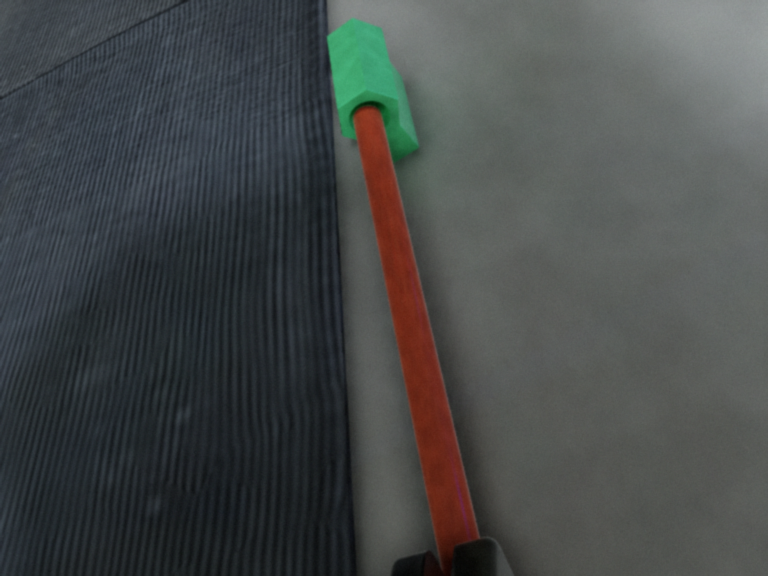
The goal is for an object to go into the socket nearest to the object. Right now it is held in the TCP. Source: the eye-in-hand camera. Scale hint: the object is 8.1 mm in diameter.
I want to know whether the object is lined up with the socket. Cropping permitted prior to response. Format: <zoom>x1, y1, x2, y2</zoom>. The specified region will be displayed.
<zoom>310, 70, 430, 190</zoom>
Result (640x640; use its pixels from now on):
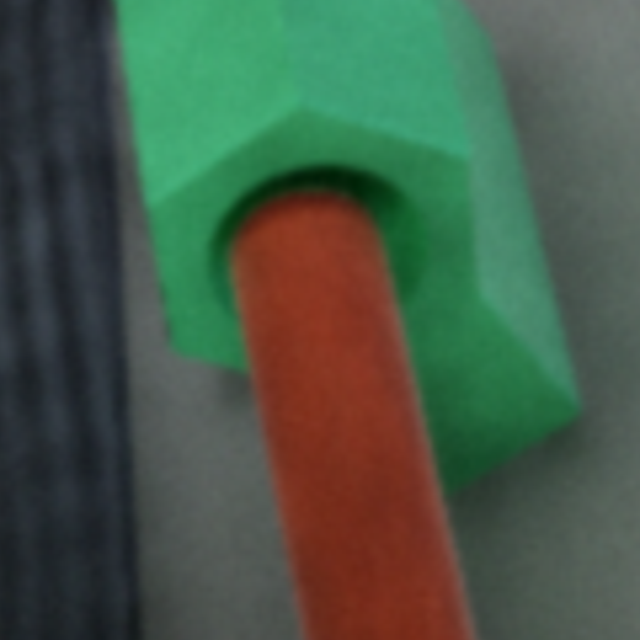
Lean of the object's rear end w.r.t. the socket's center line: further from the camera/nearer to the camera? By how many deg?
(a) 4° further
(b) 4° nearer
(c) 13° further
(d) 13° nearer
a
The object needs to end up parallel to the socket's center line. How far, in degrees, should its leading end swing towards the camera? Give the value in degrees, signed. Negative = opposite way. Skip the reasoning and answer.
-4
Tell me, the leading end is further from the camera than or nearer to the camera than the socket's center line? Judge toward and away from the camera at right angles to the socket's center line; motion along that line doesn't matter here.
Nearer
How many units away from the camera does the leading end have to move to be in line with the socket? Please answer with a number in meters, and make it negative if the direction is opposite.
0.0019
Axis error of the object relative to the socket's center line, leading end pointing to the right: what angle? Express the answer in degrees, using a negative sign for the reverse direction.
-1
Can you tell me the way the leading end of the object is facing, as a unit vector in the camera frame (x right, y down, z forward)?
[-0.16, -0.83, 0.53]
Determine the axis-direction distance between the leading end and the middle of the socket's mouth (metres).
0.0011
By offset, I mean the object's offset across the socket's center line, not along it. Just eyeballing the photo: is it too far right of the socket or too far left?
It's too far left.
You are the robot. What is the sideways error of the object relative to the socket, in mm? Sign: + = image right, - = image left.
-0.6 mm
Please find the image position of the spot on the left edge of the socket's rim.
[208, 278]
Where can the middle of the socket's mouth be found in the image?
[318, 257]
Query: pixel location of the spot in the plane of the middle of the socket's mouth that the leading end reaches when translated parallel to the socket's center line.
[301, 231]
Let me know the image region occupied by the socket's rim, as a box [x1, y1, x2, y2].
[207, 165, 428, 344]
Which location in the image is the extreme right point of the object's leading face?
[380, 228]
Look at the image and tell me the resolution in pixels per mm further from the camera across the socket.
15.1
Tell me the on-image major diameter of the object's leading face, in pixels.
156
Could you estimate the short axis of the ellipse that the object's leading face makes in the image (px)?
117
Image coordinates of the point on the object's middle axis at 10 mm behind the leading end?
[333, 380]
